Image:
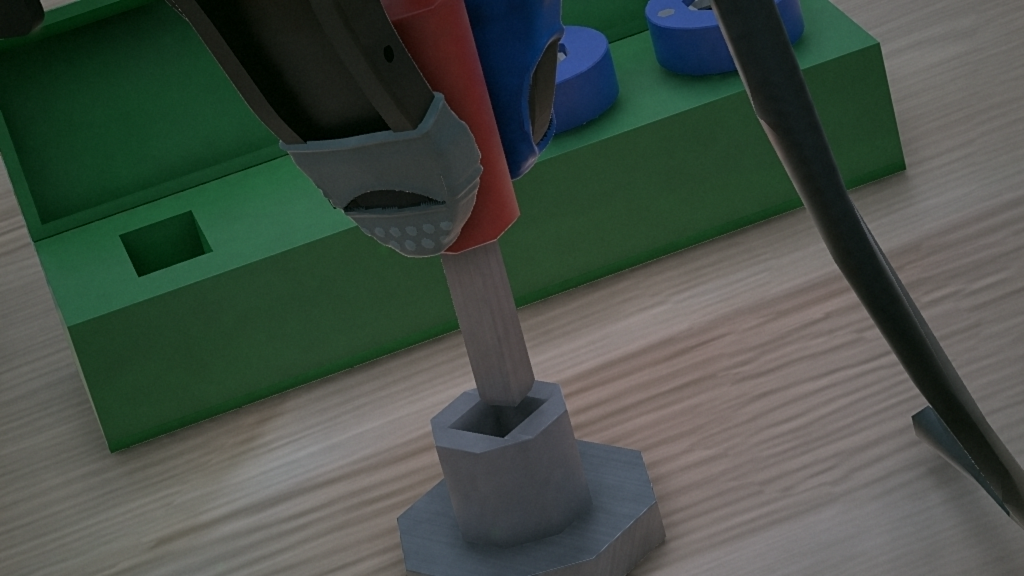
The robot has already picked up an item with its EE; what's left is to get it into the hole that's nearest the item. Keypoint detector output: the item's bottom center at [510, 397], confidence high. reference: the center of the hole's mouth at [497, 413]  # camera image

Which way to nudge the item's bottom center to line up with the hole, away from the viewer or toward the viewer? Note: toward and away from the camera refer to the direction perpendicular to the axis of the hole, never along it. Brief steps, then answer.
Bottom at [510, 397], hole at [497, 413]
Gap along the axis ≈ 2.0 mm
Pushed straight in, it lands at [512, 407]
Its miss has a component of 1.9 px away from the viewer
Scale that way ≈ 2.66 px/mm
Offset = 1.9 / 2.66 = 0.7 mm
Answer: Toward

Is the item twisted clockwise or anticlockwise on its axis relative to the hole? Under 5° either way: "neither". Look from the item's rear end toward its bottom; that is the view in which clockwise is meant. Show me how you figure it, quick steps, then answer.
Across its bottom, its midline runs from [492, 396] to [527, 399]
Matched to the hole, that would run from [494, 395] to [525, 400]
So it's rolled about 9° anticlockwise
Answer: Anticlockwise

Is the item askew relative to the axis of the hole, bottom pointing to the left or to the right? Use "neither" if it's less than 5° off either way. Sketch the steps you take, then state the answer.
Bottom at [510, 397]
50 mm back along its center line: [441, 146]
If it were straight, that would be at [439, 146]
The difference has a component of 1.6 px to the right
At about 5.89 px/mm, that's 1.6 / 5.89 = 0.3 mm
Its rear end leans asin(0.3 / 50) = 0° that way
Answer: neither

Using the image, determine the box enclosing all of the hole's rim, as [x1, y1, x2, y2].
[451, 392, 544, 436]

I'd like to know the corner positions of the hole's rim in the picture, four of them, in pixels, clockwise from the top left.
[451, 426], [492, 392], [544, 401], [503, 436]

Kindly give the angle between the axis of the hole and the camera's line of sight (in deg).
62°

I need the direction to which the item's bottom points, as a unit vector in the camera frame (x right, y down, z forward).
[0.23, 0.87, 0.44]

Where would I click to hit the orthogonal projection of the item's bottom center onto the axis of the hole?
[495, 404]
